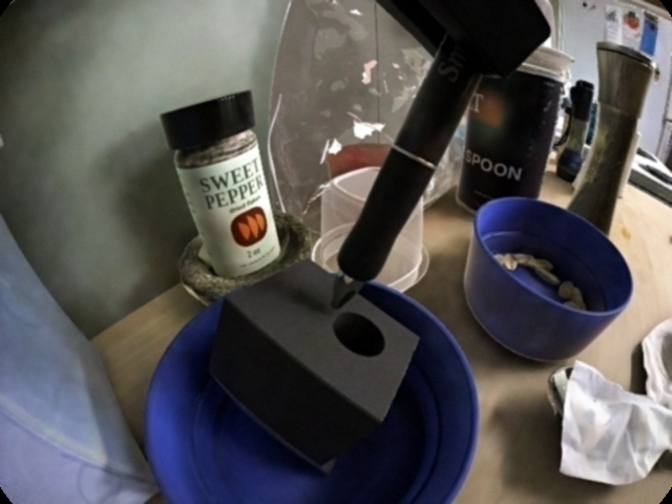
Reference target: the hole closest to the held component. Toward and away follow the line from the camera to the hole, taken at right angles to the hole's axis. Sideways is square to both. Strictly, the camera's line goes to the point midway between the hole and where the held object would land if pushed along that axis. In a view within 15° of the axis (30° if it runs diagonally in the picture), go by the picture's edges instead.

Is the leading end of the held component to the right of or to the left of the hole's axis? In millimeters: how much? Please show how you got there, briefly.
Leading end at (335, 306), hole at (359, 333)
Gap along the axis ≈ 2.6 mm
Pushed straight in, it lands at (331, 312)
Its miss has a component of 34.9 px to the left
Scale that way ≈ 3.42 px/mm
Offset = 34.9 / 3.42 = 10.2 mm
Final answer: left, 10.2 mm
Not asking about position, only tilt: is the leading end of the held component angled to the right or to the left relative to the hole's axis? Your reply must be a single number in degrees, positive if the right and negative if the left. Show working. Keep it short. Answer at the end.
Leading end at (335, 306)
50 mm back along its center line: (421, 142)
If it were straight, that would be at (426, 145)
The difference has a component of 5.5 px to the left
At about 4.45 px/mm, that's 5.5 / 4.45 = 1.2 mm
Its rear end leans asin(1.2 / 50) = 1° that way, so its leading end points to the right
Final answer: 1
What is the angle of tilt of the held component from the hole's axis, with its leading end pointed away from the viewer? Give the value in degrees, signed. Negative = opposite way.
1
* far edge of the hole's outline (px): (367, 318)
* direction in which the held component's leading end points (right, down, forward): [-0.38, 0.80, 0.46]
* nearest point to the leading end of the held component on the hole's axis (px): (363, 327)
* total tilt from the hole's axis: 2°
